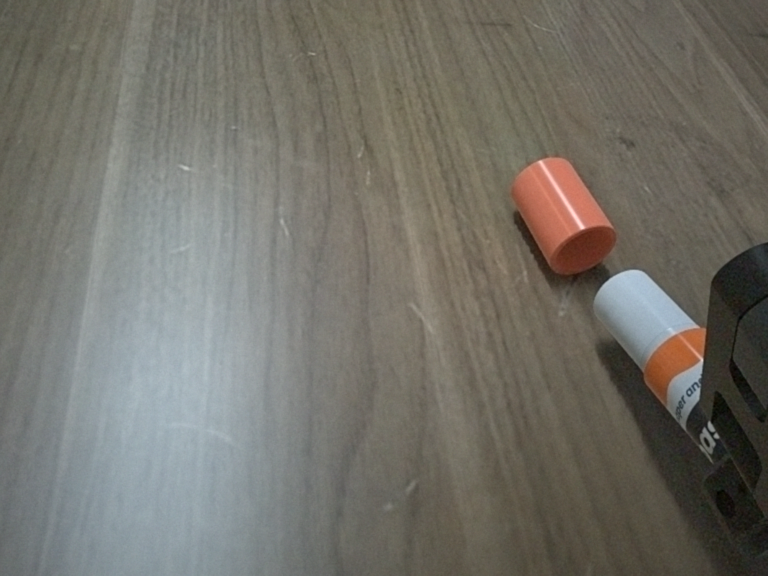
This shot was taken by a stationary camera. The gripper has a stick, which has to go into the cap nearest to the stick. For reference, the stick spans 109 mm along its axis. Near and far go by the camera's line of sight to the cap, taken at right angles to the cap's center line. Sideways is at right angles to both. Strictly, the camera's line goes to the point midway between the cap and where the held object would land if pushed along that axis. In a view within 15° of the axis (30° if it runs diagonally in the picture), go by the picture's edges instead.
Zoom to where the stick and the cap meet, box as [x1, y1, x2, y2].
[418, 130, 768, 480]
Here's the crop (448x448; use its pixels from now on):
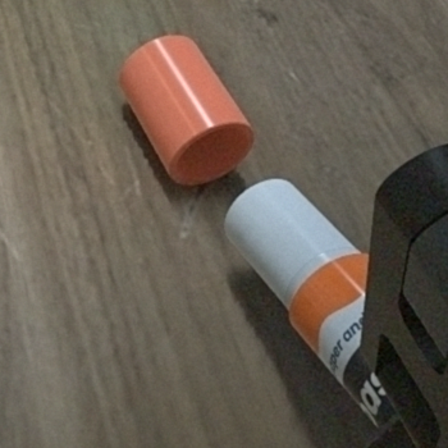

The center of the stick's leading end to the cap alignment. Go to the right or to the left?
left

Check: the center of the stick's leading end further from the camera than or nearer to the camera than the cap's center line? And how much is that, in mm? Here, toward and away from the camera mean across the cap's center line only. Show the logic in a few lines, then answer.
Leading end at x=260, y=212, cap at x=212, y=155
Gap along the axis ≈ 23.5 mm
Pushed straight in, it lands at x=218, y=145
Its miss has a component of 5.5 px nearer to the camera
Scale that way ≈ 1.94 px/mm
Offset = 5.5 / 1.94 = 2.8 mm
=> 2.8 mm nearer

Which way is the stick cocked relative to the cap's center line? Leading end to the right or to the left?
left

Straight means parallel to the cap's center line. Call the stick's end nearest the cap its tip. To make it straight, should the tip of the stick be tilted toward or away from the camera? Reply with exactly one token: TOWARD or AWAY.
TOWARD
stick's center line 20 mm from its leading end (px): x=305, y=261
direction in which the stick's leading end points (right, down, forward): [-0.30, -0.58, 0.76]
